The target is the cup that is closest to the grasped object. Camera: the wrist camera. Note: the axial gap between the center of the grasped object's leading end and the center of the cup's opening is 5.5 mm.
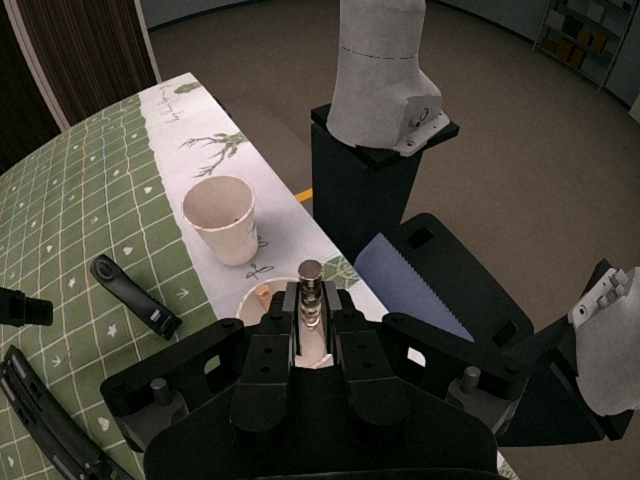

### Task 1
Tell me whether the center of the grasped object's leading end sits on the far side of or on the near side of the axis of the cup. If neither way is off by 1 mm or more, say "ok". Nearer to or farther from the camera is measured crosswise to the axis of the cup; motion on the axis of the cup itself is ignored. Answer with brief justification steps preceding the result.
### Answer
Lower end at (311, 326), cup at (286, 322)
Gap along the axis ≈ 5.5 mm
Pushed straight in, it lands at (311, 328)
Its miss has a component of 10.5 px to the near side
Scale that way ≈ 1.31 px/mm
Offset = 10.5 / 1.31 = 8.0 mm
=> near side

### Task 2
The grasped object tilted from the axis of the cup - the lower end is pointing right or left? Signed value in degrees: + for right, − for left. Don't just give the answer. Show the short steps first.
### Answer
Lower end at (311, 326)
50 mm back along its center line: (310, 296)
If it were straight, that would be at (309, 297)
The difference has a component of 2.1 px right
At about 1.83 px/mm, that's 2.1 / 1.83 = 1.1 mm
Its upper end leans asin(1.1 / 50) = 1° that way, so its lower end points left
=> -1

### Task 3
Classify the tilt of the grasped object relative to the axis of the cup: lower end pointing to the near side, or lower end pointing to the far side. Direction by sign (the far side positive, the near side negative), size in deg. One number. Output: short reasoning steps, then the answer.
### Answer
If it were straight, the grasped object would be seen about 18° from end-on
It's seen about 19° from end-on
Its upper end leans 19 - 18 = 1° to the far side, so its lower end points to the near side
=> -1

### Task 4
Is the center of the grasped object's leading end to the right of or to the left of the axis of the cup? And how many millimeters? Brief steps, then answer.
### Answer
Lower end at (311, 326), cup at (286, 322)
Gap along the axis ≈ 5.5 mm
Pushed straight in, it lands at (311, 328)
Its miss has a component of 23.3 px right
Scale that way ≈ 1.4 px/mm
Offset = 23.3 / 1.4 = 16.6 mm
=> 16.6 mm right

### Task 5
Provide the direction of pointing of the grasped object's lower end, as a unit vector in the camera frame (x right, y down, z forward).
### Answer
[-0.02, 0.59, 0.81]
